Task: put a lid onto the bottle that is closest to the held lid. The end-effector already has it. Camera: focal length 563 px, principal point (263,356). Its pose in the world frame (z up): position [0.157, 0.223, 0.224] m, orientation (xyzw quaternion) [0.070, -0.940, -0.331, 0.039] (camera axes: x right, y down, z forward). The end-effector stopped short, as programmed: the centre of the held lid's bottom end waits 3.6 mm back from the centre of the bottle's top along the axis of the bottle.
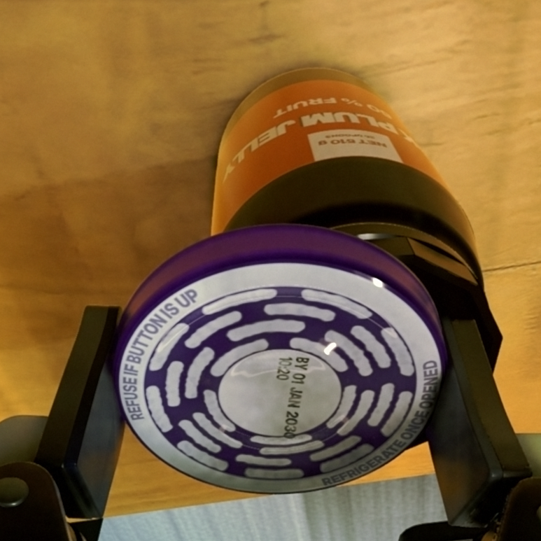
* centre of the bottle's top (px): (363,373)
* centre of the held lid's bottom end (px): (278,367)
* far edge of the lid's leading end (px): (302,464)
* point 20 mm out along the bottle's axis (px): (381,441)
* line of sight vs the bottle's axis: 42.2°
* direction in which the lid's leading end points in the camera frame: [-0.01, -0.66, 0.75]
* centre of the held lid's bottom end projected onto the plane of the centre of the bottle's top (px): (277,356)
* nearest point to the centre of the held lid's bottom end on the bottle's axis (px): (366,384)

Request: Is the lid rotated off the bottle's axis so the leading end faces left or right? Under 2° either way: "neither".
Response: neither

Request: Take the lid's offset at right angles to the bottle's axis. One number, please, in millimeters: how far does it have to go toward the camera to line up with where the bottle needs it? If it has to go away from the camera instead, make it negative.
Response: -9 mm

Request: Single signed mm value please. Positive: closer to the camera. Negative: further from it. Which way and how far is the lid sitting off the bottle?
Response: 9

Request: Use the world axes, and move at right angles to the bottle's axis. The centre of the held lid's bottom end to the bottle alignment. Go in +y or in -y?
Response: +y

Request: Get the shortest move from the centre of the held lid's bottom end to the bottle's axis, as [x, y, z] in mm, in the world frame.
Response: [-19.7, 2.4, 0.0]

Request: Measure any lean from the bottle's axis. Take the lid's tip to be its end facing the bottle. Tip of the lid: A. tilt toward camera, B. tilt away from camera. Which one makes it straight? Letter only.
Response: B

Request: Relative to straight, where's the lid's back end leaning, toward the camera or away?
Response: It's leaning away from the camera.
